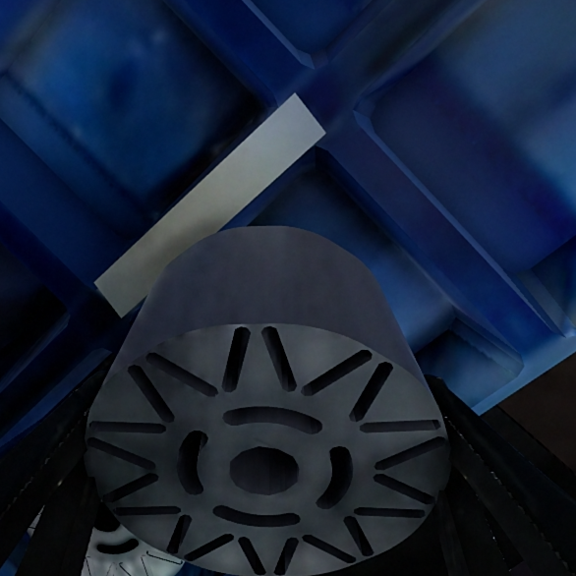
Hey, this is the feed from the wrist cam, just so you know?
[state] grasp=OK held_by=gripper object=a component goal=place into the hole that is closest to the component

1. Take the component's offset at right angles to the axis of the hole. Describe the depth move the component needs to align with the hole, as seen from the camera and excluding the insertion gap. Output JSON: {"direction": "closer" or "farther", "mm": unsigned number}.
{"direction": "farther", "mm": 14}

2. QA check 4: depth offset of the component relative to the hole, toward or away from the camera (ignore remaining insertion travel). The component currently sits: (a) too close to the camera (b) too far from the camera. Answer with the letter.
a

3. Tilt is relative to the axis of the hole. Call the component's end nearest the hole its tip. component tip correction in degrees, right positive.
5

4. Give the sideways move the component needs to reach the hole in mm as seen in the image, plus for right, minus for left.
+16 mm

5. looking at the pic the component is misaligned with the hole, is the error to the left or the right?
to the left

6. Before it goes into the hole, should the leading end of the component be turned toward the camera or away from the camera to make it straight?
away

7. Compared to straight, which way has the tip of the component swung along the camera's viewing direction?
Toward the camera

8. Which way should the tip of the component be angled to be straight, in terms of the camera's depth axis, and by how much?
Away from the camera, 11°
